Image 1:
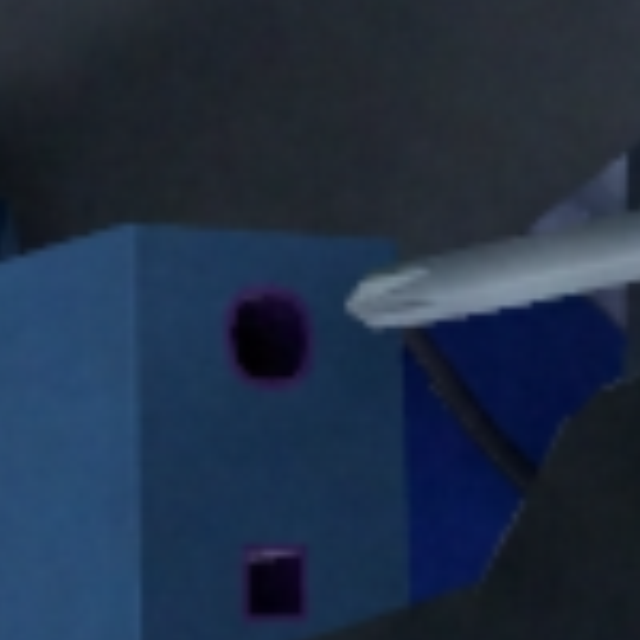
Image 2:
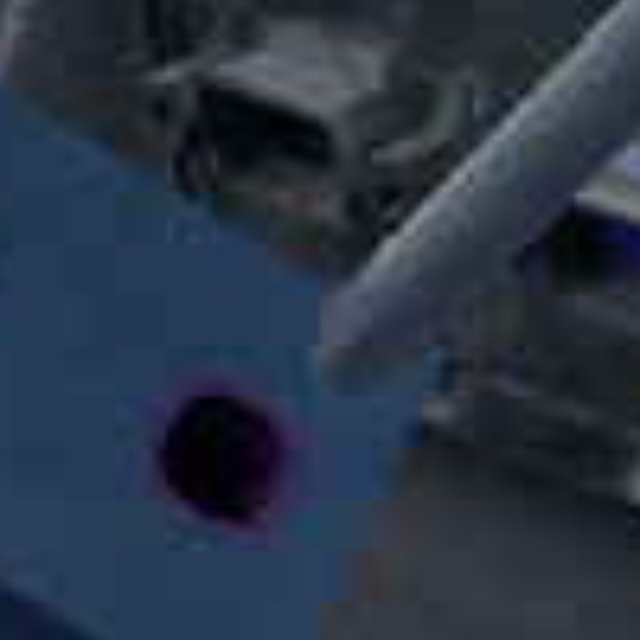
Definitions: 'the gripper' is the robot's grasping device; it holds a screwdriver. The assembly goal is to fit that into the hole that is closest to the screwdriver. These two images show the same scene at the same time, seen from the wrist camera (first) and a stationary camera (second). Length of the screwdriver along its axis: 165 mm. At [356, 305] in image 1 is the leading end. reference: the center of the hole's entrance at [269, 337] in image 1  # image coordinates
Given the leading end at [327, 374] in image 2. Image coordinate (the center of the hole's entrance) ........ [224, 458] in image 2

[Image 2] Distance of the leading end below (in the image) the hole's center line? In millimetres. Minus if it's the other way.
0

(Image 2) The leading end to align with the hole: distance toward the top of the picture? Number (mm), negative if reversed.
0

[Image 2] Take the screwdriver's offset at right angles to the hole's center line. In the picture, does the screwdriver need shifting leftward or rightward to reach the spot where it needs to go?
It needs shifting leftward.

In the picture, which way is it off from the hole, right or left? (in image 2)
right

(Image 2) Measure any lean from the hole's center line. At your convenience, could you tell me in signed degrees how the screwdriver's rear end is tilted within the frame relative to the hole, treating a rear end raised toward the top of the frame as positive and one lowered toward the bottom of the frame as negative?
+2°

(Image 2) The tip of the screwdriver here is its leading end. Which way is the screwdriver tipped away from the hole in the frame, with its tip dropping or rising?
dropping

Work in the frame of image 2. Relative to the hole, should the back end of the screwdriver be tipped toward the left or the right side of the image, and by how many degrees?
Toward the right side, 2 degrees

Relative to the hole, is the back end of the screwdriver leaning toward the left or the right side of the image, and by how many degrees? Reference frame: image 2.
Toward the left side, 2 degrees
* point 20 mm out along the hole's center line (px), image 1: [451, 288]
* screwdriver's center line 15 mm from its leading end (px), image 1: [494, 275]
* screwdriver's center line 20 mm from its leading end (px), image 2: [495, 204]
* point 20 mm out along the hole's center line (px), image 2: [395, 312]
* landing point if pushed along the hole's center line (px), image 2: [237, 451]
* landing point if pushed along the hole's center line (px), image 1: [261, 331]
